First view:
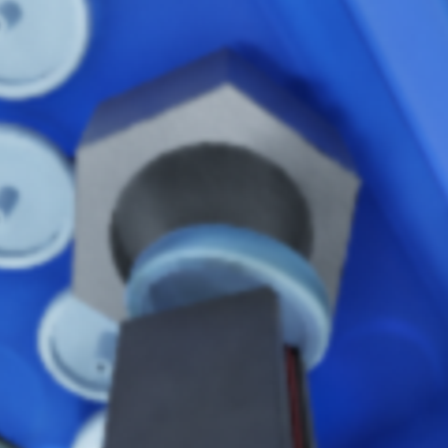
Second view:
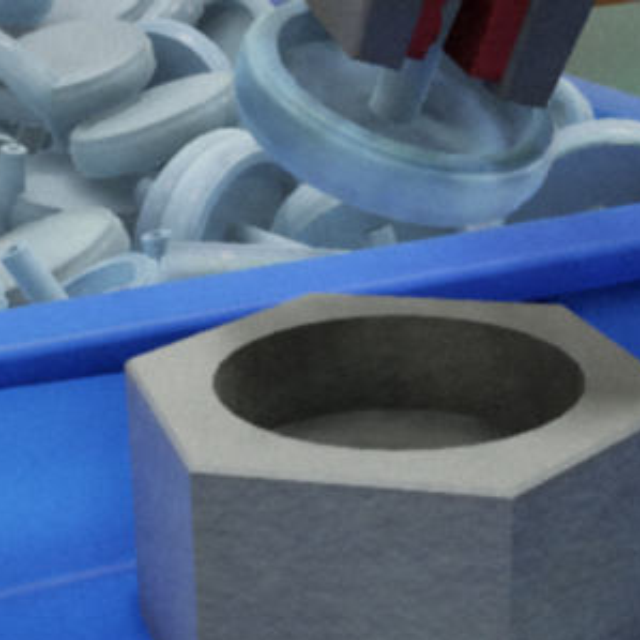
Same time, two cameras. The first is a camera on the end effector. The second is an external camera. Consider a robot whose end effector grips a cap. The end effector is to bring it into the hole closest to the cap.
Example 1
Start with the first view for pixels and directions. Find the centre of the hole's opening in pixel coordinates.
(211, 241)
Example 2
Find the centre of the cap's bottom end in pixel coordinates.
(232, 295)
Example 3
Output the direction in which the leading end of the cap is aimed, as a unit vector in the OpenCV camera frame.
[0.22, -0.74, 0.64]
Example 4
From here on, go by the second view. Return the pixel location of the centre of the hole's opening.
(396, 376)
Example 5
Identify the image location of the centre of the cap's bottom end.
(383, 136)
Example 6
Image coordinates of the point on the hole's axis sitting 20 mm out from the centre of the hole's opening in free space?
(396, 185)
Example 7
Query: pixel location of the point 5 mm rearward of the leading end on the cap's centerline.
(399, 93)
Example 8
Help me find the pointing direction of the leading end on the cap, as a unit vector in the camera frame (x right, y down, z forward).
[-0.26, 0.75, 0.61]
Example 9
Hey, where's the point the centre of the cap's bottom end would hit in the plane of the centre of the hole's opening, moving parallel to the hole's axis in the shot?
(383, 363)
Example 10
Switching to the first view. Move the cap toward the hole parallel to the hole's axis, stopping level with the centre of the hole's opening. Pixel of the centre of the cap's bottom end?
(230, 233)
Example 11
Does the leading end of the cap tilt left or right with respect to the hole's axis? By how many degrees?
right, 14°
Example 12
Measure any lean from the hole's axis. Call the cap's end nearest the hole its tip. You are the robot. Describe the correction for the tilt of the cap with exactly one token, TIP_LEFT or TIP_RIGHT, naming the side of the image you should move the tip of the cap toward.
TIP_LEFT
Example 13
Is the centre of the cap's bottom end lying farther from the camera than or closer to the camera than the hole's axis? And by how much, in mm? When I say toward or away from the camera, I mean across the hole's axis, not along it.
closer, 1.5 mm
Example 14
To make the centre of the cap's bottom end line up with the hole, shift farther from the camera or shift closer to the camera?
farther
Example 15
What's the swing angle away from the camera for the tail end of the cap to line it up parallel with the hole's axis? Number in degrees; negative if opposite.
-21
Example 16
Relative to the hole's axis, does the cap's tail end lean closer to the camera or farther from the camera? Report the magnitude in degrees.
farther, 21°
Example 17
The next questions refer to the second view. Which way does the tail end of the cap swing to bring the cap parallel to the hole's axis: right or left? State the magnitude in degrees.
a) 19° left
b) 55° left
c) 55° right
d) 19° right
a
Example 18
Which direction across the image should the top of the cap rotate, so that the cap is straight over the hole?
Left
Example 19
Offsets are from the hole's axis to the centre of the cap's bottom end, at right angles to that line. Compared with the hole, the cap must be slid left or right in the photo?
Right
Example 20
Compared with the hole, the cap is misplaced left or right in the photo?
Left
